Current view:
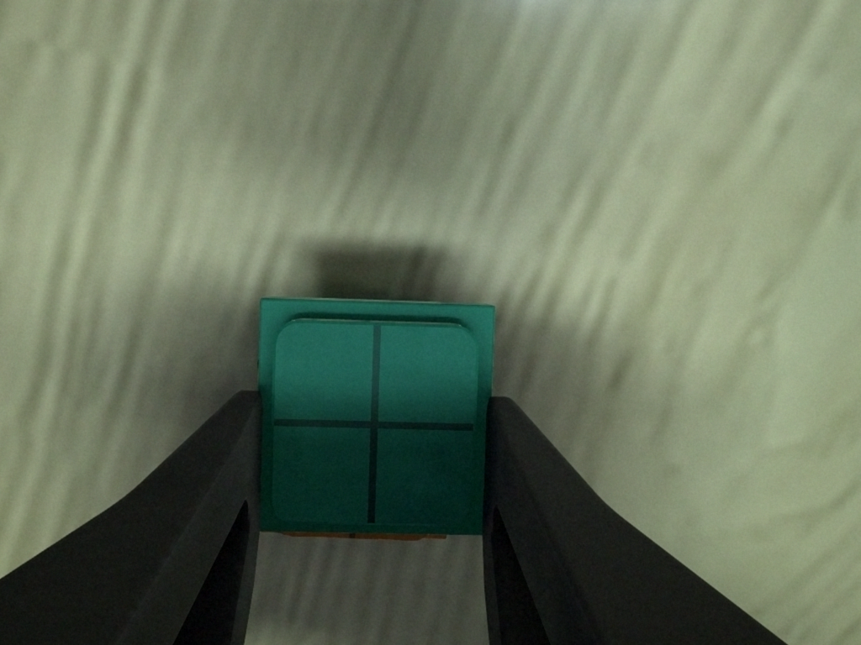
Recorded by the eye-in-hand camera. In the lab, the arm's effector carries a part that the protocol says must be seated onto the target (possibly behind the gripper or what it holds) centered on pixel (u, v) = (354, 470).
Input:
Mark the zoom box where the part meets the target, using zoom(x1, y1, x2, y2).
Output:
zoom(150, 60, 680, 590)
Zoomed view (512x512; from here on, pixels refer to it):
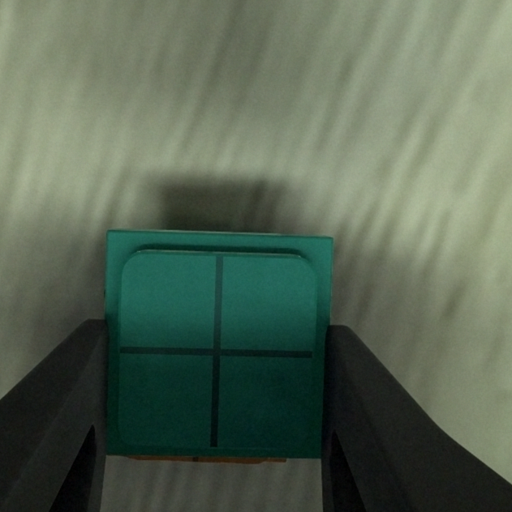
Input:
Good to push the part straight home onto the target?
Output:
No. Tilt the part's back end 19 deg away from the viewer, pivoting on its leading end. Move the part 2 mm to the left and 14 mm away from the viewer. Then guide it straight on.
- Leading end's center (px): (218, 336)
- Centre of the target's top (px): (197, 396)
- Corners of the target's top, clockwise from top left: (114, 319), (284, 327), (274, 467), (115, 461)
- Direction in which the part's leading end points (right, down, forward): [-0.05, -0.05, 1.00]
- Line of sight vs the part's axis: 9 deg
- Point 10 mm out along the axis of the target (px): (193, 431)
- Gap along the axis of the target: 6 mm
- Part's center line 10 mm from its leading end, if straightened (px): (215, 369)
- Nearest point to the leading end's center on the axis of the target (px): (195, 416)
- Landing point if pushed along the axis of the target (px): (219, 319)
